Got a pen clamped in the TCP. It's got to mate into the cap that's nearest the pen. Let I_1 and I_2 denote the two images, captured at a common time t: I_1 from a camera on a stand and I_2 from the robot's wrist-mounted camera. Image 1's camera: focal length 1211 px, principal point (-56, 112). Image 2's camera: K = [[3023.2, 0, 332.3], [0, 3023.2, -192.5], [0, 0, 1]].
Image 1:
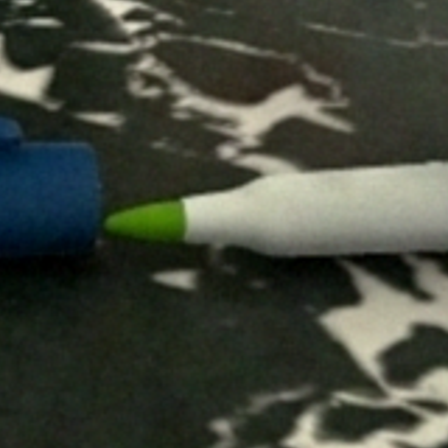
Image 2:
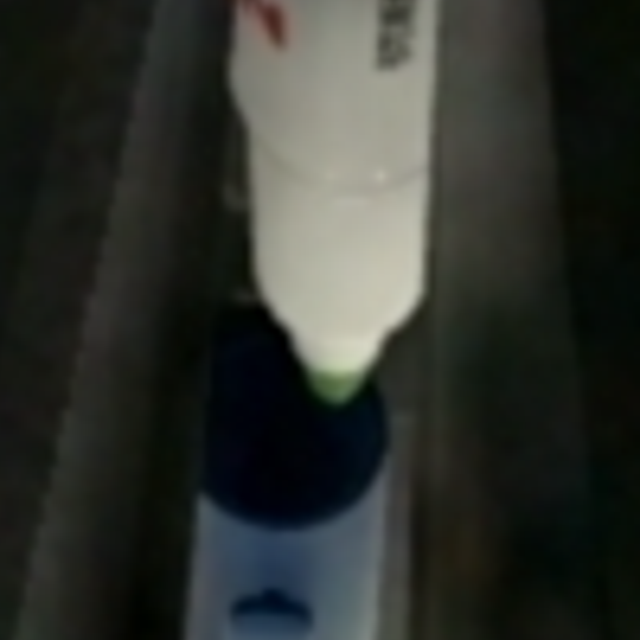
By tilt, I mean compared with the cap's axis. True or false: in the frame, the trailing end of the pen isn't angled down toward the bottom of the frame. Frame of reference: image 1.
True

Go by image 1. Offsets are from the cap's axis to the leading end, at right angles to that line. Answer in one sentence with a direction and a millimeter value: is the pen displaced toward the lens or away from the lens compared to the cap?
It is displaced 1.3 mm toward the lens.

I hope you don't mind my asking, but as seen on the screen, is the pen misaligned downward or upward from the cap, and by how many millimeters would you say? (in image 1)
Downward, 2.8 mm

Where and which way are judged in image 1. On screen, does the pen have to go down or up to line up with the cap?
Up

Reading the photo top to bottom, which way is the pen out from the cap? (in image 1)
Toward the bottom
